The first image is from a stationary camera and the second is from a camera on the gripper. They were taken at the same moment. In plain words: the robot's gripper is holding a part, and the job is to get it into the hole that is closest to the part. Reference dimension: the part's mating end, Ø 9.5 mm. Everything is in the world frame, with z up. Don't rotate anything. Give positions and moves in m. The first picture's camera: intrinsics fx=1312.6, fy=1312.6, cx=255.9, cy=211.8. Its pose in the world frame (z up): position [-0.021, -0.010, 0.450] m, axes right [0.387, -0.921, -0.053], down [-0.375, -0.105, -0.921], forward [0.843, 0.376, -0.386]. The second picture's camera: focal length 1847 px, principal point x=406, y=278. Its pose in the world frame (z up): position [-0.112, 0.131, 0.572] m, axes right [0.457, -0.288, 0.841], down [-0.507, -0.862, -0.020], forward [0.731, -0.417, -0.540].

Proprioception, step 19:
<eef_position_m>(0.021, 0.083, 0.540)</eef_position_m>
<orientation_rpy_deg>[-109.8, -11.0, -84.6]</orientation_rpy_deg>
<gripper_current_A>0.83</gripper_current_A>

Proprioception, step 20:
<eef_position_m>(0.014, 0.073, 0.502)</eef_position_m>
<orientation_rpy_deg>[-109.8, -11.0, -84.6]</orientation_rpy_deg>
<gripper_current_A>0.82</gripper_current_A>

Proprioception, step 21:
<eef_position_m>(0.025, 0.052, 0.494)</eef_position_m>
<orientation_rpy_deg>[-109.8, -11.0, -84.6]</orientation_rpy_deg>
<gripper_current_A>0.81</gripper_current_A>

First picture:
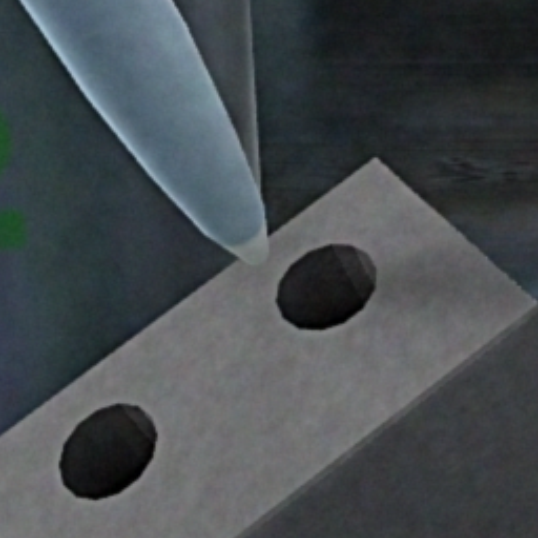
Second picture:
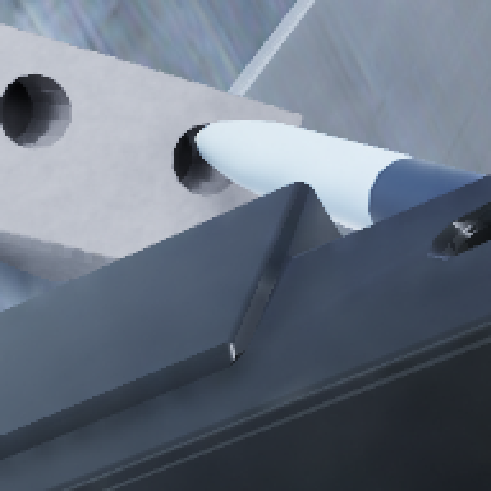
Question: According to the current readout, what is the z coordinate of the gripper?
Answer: 0.494

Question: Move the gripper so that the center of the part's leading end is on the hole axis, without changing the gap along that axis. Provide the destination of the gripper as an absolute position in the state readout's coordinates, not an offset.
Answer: (0.026, 0.047, 0.495)

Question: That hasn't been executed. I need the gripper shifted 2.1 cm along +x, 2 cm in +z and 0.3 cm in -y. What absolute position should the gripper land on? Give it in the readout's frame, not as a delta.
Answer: (0.046, 0.049, 0.514)
